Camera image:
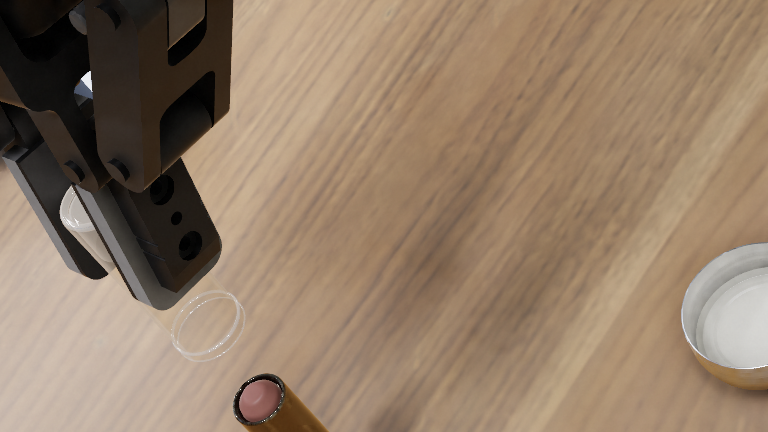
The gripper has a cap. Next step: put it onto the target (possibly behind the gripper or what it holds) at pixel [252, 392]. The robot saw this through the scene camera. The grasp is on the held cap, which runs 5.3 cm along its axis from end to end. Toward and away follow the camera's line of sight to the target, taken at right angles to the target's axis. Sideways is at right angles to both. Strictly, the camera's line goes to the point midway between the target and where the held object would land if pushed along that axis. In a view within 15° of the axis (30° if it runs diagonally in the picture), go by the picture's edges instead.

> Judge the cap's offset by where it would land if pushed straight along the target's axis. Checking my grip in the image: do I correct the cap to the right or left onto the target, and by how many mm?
Left, 3 mm
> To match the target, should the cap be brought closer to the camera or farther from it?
Farther
